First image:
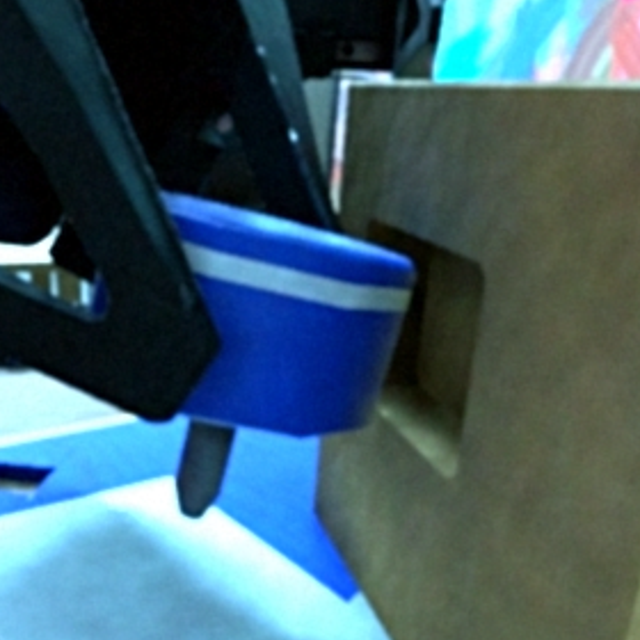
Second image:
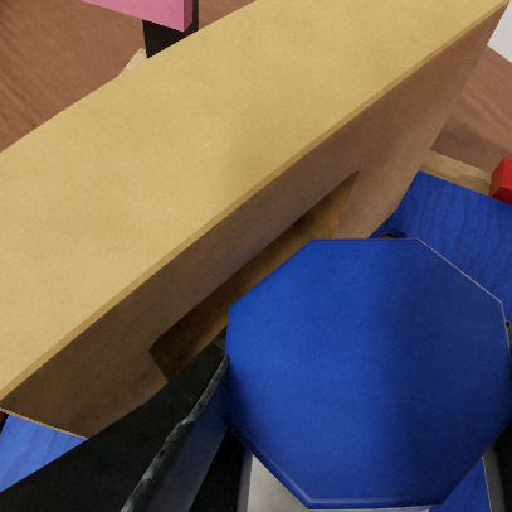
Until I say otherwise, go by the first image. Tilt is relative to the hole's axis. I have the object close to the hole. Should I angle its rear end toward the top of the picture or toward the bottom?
Bottom
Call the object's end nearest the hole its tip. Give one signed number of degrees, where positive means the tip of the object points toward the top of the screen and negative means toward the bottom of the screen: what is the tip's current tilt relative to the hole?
-12
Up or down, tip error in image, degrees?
Down 12°
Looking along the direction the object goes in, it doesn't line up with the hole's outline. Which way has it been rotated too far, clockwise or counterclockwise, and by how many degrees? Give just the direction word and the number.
counterclockwise 3
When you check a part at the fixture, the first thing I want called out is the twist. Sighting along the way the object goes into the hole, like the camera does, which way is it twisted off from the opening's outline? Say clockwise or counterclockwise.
counterclockwise
